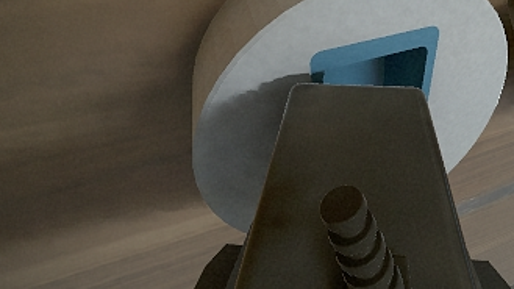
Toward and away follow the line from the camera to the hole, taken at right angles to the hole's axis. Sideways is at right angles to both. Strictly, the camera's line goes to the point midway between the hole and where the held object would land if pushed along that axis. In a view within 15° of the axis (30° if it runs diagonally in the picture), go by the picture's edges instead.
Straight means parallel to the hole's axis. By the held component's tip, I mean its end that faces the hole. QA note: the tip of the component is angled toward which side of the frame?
Right

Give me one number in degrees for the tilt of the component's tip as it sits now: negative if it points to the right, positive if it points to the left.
-23°

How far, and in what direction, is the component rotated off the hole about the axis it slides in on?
2 degrees clockwise

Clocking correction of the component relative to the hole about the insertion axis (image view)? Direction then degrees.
CCW 2 deg

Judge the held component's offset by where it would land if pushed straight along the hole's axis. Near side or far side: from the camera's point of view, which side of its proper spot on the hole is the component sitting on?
Near side

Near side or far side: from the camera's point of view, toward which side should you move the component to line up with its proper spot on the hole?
Far side

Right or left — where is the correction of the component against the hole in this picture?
Right

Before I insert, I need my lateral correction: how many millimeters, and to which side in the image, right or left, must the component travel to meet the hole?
9.1 mm, right

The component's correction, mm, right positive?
9.1 mm
